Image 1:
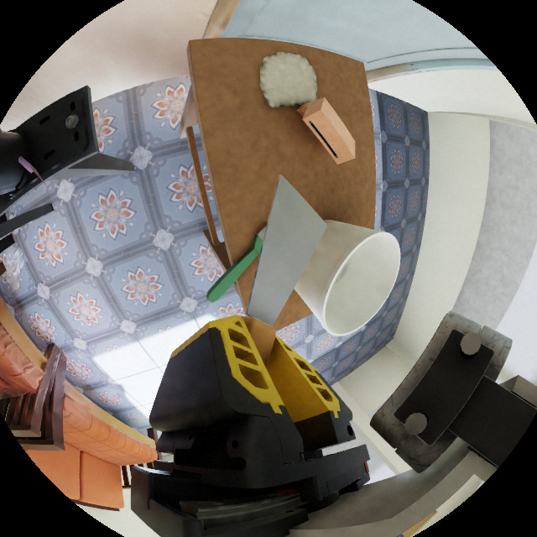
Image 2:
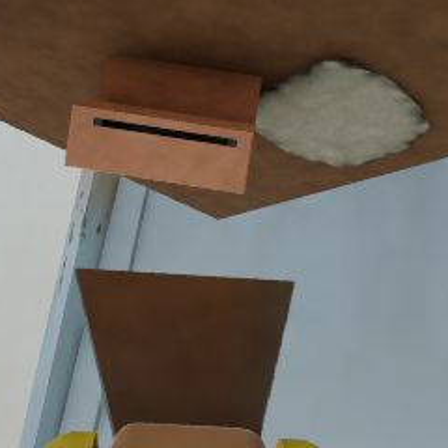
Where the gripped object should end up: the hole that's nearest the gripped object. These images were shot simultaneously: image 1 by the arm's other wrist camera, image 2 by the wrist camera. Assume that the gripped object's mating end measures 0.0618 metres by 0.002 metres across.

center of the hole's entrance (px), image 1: (324, 140)
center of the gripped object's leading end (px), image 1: (305, 201)
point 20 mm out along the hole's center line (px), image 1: (322, 147)
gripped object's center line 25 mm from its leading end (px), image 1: (297, 224)
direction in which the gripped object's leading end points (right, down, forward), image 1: [0.35, -0.85, 0.40]
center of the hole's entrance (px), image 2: (164, 132)
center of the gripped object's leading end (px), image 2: (185, 277)
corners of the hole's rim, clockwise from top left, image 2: (102, 119), (228, 138), (227, 145), (101, 126)
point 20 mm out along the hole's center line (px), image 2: (159, 135)
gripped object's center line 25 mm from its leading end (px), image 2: (185, 306)
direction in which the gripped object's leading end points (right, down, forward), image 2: [-0.04, -0.04, 1.00]
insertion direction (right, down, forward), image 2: [0.06, -0.03, 1.00]
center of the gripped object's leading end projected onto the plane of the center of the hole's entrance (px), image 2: (218, 188)
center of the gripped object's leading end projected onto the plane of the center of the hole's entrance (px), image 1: (325, 117)

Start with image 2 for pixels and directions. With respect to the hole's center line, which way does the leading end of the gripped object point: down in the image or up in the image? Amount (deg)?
1° up

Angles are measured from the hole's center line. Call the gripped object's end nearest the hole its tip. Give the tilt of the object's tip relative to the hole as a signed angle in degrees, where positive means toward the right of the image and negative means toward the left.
-6°

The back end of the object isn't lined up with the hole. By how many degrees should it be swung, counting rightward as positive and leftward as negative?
-6°

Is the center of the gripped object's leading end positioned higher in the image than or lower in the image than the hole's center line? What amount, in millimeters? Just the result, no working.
27 mm lower

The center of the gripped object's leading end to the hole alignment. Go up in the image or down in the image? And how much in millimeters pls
27 mm up

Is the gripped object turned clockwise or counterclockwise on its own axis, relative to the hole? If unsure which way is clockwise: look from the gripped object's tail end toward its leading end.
counterclockwise

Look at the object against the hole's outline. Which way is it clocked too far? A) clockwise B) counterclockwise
B

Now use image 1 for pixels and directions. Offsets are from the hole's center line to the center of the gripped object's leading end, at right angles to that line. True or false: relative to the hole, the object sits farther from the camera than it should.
False

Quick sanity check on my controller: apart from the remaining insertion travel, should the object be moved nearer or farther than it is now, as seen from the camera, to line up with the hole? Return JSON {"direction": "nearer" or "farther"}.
{"direction": "farther"}
